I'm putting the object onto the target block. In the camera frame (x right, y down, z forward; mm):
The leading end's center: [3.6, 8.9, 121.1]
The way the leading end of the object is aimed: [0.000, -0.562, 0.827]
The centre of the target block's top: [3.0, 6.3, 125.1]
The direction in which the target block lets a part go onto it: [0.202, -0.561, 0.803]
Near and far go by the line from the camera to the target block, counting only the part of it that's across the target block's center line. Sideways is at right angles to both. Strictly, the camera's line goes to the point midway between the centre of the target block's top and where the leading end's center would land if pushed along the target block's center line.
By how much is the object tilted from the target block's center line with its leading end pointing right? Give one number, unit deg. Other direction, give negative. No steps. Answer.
-11.2
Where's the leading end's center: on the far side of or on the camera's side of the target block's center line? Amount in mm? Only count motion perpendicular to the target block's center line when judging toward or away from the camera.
1 mm to the camera's side
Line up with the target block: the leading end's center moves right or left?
Left
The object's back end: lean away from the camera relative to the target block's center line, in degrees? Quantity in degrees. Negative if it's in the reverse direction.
-3.2
